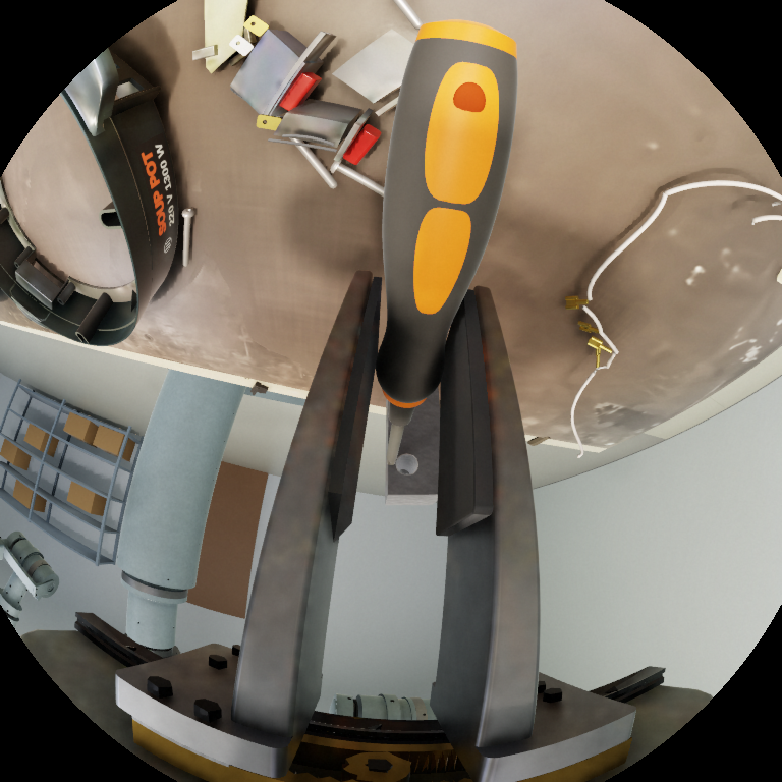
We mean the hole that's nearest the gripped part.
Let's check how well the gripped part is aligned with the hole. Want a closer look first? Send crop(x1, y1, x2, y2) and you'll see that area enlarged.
crop(330, 400, 440, 510)
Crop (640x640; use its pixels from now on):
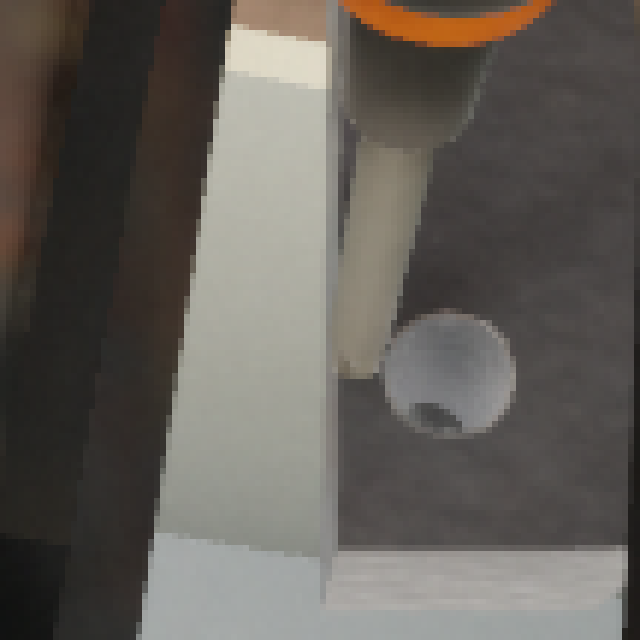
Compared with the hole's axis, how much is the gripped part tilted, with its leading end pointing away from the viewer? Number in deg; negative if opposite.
-7
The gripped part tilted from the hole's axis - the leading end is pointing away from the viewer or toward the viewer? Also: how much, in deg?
Toward, 7°
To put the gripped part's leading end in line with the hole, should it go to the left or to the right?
Right
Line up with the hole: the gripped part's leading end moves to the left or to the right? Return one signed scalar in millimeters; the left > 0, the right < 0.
-8.1
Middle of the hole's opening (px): x=449, y=373
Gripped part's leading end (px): x=351, y=370
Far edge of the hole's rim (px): x=464, y=317
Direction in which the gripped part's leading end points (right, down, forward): [-0.08, 0.57, 0.82]
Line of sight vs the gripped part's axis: 22°
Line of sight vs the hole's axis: 16°
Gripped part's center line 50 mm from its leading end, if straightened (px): x=389, y=148
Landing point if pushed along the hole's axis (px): x=351, y=371
